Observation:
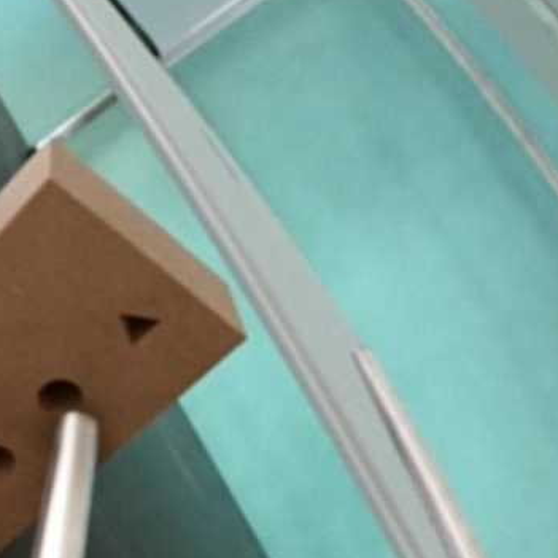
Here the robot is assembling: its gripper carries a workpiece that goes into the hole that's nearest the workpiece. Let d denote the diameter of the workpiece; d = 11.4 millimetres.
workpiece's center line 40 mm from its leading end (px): (60, 539)
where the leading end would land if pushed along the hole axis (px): (77, 420)
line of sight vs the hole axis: 37.8 degrees
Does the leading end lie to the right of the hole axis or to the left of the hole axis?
right
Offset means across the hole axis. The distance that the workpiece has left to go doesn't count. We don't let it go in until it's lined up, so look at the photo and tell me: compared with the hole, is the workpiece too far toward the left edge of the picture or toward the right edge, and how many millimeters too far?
Toward the right edge, 5 mm
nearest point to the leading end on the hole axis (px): (60, 406)
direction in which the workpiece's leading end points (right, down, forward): [0.06, -0.58, 0.81]
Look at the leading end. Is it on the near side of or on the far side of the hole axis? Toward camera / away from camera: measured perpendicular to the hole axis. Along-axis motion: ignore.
far side
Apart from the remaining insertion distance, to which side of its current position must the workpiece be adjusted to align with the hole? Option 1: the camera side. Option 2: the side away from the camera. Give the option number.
1
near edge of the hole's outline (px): (60, 379)
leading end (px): (77, 428)
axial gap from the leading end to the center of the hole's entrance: 4 mm
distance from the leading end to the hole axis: 9 mm
